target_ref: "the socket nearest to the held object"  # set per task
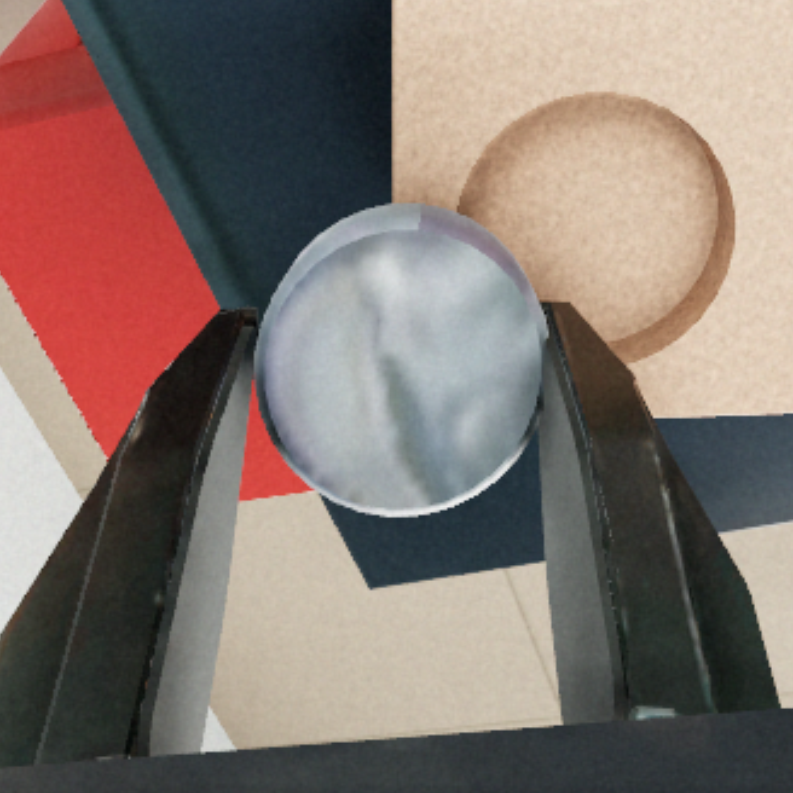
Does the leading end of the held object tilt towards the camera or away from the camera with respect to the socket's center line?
away
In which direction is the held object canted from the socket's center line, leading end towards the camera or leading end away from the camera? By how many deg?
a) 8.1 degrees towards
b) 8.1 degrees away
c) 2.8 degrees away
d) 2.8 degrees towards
b
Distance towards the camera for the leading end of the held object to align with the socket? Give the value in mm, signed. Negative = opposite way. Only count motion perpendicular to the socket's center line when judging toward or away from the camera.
+5.5
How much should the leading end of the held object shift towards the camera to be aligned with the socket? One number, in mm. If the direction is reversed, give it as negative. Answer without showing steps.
+5.5
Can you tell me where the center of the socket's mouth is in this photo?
(596, 233)
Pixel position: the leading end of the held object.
(405, 337)
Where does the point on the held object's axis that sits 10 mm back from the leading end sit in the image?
(404, 360)
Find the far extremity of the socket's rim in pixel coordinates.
(629, 364)
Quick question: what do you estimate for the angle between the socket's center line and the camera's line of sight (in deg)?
21.4
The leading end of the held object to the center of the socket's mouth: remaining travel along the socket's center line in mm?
3.9 mm
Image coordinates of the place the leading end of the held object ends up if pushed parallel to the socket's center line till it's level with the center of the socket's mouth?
(405, 325)
